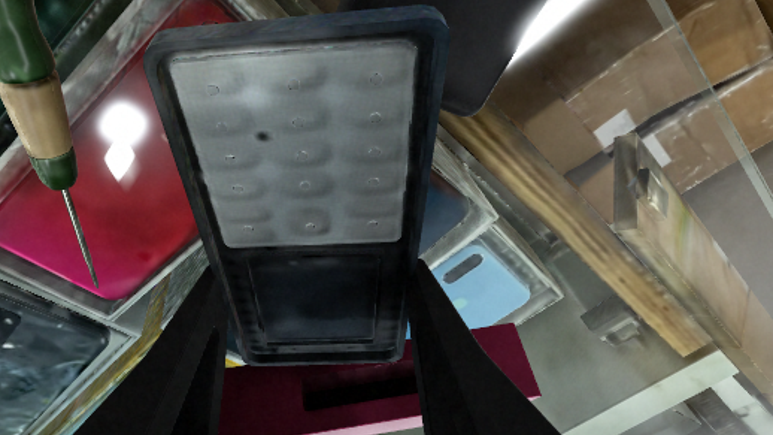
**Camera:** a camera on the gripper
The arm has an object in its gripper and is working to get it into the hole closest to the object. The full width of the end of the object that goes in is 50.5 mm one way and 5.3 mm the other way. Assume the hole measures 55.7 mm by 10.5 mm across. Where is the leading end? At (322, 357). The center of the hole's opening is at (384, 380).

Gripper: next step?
Tilt the object's tail end 13° toward the bottom of the picture, pivoting on its leading end. Twist it 8° anticlockwise, as seen from its tail end. Move the object 20.5 mm to the right and 5.3 mm toward the bottom of the picture. Then guide it straight in.
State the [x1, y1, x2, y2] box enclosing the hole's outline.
[300, 351, 471, 411]
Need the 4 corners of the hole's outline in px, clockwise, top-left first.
(300, 377), (461, 351), (471, 384), (303, 411)
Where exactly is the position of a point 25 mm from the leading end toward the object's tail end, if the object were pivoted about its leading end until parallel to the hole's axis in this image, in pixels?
(319, 336)
